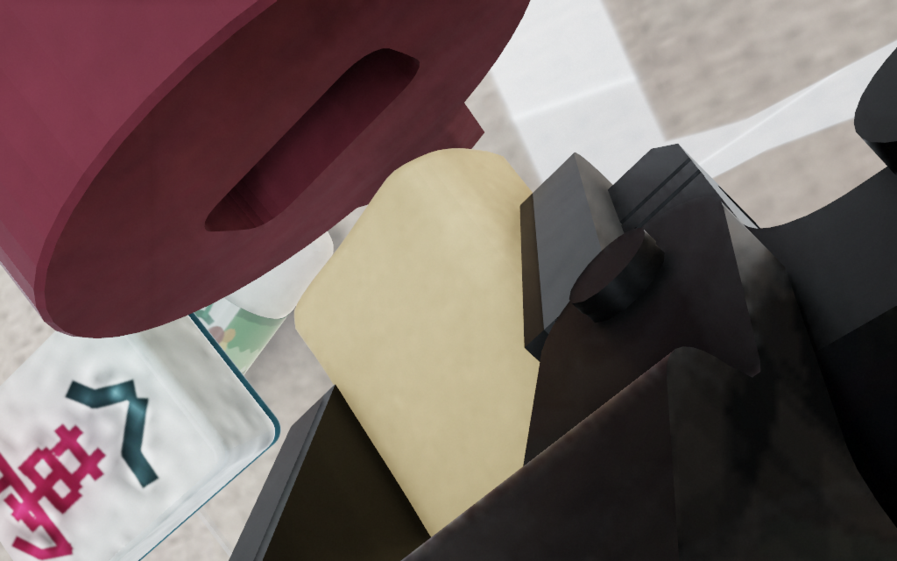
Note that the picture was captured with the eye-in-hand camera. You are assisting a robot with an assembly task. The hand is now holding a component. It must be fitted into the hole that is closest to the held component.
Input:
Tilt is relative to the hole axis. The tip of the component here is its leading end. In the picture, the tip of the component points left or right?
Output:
right

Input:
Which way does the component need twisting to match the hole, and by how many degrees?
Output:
Clockwise, 16°

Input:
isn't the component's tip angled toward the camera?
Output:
no

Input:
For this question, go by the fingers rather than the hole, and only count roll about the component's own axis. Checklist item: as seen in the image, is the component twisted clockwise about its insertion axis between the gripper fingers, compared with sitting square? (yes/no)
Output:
No

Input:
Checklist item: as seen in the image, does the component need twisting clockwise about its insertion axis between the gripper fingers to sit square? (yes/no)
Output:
Yes

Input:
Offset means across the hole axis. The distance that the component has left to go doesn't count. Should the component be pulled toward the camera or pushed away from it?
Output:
pushed
